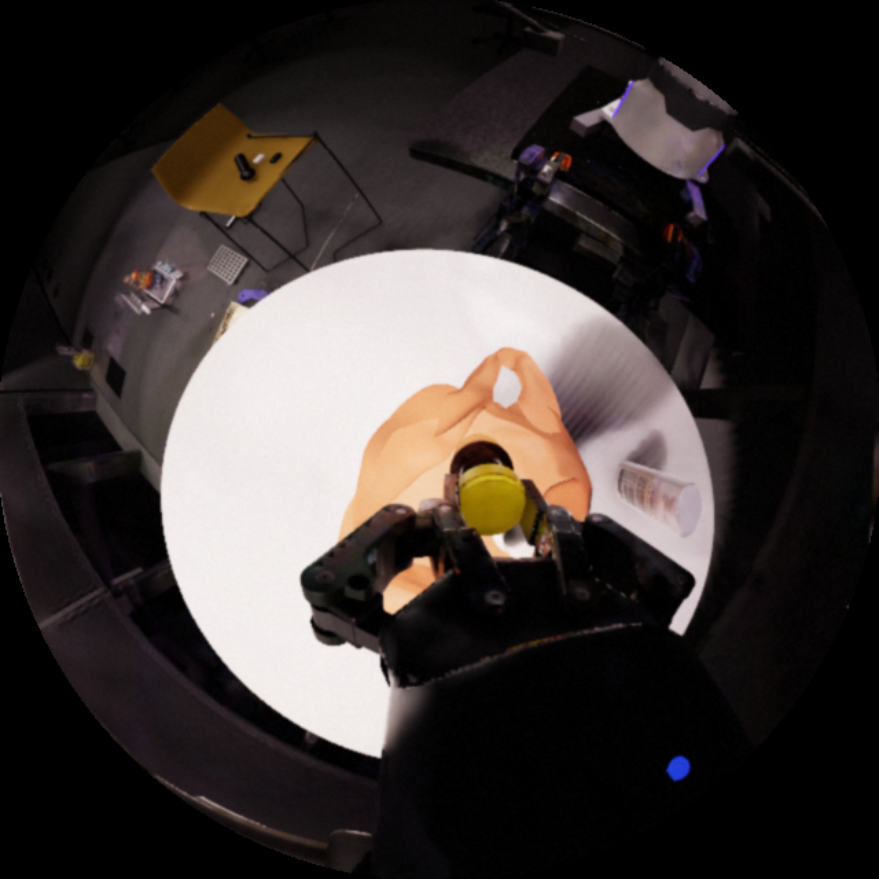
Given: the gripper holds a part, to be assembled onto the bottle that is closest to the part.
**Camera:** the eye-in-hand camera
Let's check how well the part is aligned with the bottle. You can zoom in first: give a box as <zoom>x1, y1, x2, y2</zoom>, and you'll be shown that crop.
<zoom>410, 410, 550, 550</zoom>
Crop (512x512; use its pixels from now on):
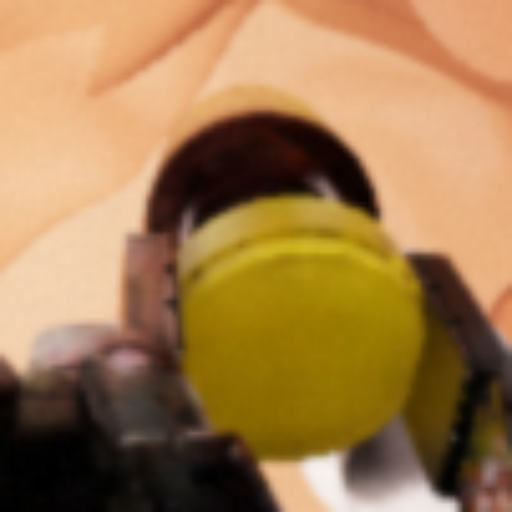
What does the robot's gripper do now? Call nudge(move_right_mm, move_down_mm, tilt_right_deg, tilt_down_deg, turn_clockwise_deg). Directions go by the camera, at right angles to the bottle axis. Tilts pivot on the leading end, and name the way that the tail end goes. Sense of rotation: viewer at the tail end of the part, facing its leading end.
nudge(-0.7, 0.1, -3, -19, 0)
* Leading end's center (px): (285, 309)
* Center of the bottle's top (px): (269, 259)
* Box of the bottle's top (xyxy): [184, 174, 353, 340]
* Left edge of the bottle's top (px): (182, 258)
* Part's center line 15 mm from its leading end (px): (297, 369)
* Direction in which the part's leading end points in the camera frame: [0.03, -0.41, 0.91]
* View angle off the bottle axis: 13 deg
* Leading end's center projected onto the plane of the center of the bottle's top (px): (273, 258)
